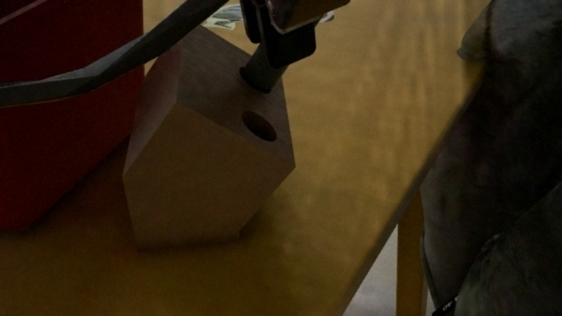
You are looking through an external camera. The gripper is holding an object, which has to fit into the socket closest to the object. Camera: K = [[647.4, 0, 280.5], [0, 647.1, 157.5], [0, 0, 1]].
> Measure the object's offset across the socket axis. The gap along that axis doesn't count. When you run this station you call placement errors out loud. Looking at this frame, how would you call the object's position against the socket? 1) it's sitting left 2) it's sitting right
2
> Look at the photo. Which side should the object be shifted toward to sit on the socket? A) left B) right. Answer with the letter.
A
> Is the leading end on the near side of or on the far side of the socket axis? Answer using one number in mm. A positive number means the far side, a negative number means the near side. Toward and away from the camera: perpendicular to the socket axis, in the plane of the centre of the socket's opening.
1.5
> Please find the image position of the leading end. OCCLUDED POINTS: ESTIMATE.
(258, 78)
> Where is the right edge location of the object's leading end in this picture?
(273, 88)
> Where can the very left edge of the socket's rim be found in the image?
(239, 67)
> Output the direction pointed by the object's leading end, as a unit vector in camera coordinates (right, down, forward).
[-0.52, 0.69, 0.51]
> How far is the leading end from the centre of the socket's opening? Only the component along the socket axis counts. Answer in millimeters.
0.9 mm
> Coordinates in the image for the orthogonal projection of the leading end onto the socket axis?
(256, 78)
